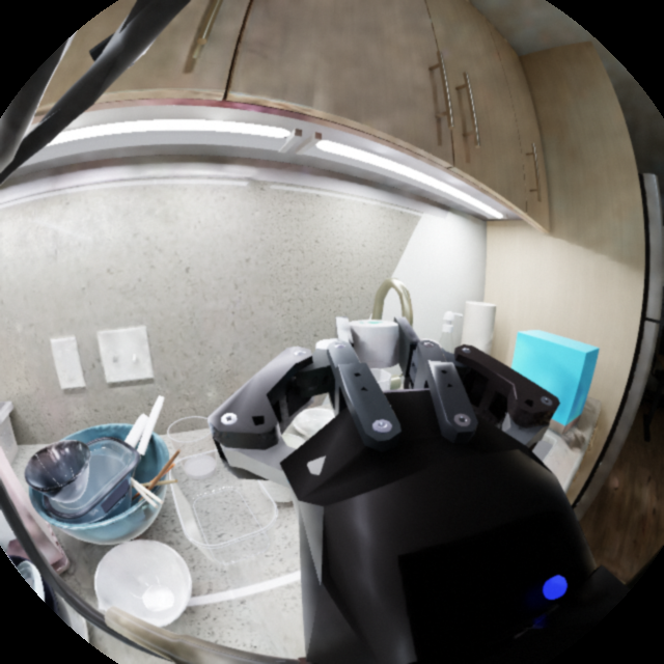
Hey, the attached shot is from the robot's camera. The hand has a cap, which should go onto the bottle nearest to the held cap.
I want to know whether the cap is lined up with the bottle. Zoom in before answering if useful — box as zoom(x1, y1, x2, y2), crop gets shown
zoom(310, 300, 420, 410)
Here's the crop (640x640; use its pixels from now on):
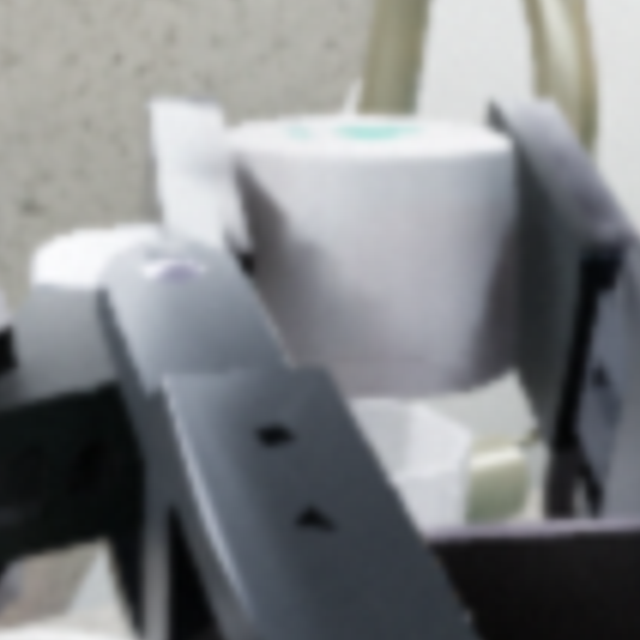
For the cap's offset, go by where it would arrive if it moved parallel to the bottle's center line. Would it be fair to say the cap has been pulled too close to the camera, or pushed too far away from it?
pulled
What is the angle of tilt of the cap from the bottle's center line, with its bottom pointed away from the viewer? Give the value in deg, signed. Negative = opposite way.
-3
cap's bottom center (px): (361,356)
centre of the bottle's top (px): (355,436)
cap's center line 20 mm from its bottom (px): (367,166)
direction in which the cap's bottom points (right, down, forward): [0.00, 0.99, 0.17]
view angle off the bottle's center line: 68°
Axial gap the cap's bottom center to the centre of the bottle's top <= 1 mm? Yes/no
no
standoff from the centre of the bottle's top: 12.7 mm
